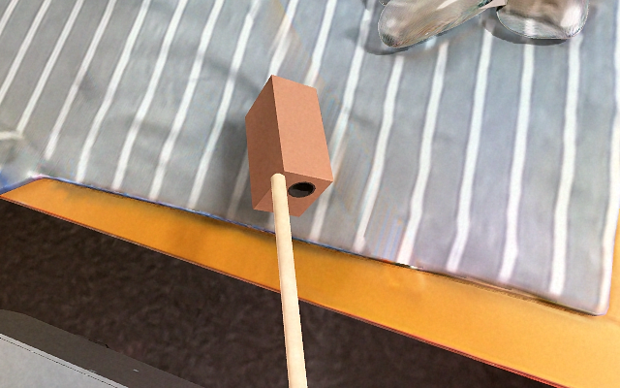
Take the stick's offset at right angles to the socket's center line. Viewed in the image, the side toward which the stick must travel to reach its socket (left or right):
Right
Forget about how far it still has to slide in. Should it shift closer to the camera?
No
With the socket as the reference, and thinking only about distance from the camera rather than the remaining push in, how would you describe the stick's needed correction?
Further from the camera
